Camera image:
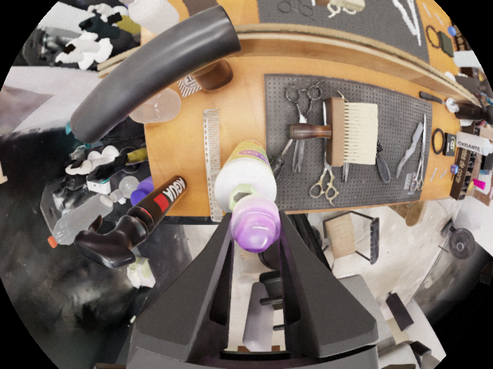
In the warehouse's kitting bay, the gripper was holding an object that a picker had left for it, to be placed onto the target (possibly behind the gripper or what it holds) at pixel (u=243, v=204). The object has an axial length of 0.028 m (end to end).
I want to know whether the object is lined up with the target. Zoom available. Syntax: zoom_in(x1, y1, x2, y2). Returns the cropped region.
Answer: zoom_in(220, 170, 320, 270)
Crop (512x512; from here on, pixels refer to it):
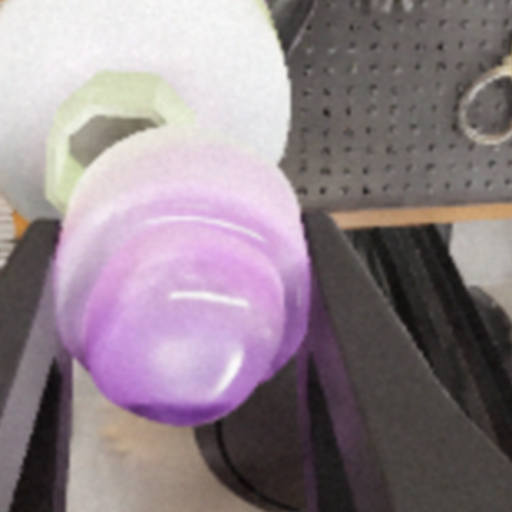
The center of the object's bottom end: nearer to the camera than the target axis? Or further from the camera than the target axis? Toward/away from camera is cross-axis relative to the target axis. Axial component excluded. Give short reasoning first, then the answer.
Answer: Leading end at [183, 227], target at [119, 176]
Gap along the axis ≈ 20.3 mm
Pushed straight on, it lands at [182, 156]
Its miss has a component of 23.4 px nearer to the camera
Scale that way ≈ 6.46 px/mm
Offset = 23.4 / 6.46 = 3.6 mm
Answer: Nearer
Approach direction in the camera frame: [0.04, -0.34, 0.94]
